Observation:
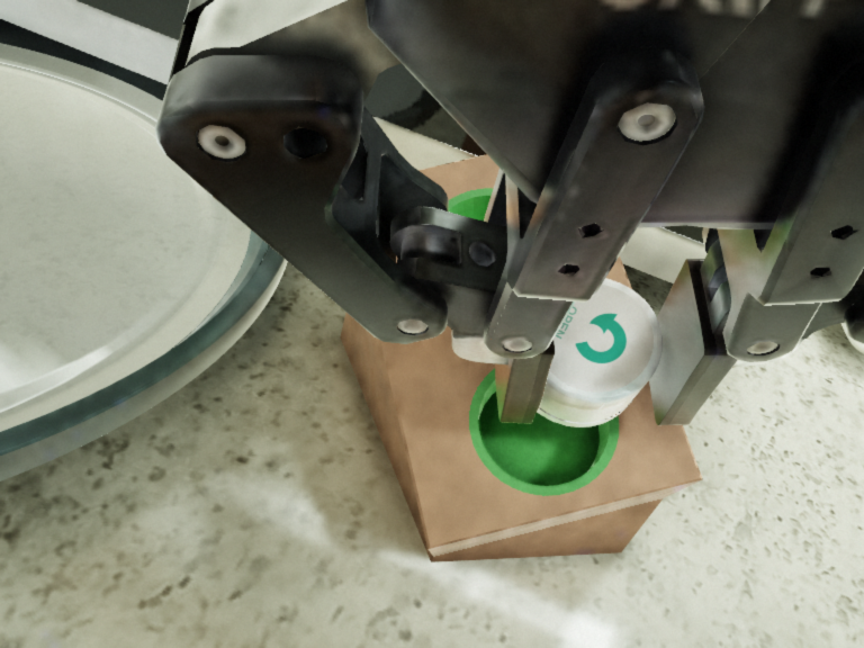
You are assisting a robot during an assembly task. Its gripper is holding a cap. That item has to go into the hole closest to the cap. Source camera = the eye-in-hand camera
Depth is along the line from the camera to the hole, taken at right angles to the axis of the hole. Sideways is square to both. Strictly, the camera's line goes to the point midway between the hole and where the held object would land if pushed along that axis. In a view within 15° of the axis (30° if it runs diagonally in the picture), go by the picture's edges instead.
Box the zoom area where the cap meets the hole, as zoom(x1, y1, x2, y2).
zoom(390, 258, 780, 648)
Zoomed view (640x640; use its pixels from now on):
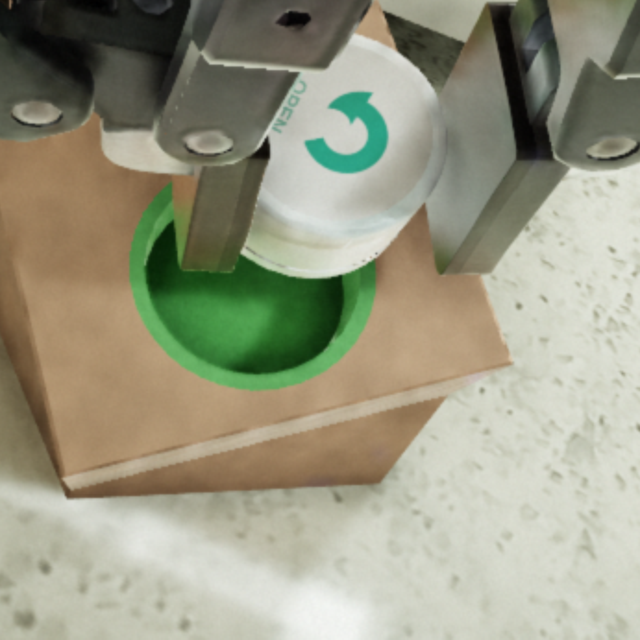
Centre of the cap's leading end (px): (304, 179)
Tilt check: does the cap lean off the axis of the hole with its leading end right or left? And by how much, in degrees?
1 deg left
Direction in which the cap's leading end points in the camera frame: [0.02, 0.36, 0.93]
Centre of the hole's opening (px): (251, 268)
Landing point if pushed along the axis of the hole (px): (298, 191)
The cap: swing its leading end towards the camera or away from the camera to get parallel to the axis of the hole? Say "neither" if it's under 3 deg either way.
neither
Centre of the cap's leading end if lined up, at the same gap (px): (256, 259)
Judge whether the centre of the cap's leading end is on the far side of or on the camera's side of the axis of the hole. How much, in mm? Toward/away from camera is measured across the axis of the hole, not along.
14 mm to the far side
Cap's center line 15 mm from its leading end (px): (323, 147)
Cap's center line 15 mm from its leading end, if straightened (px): (321, 147)
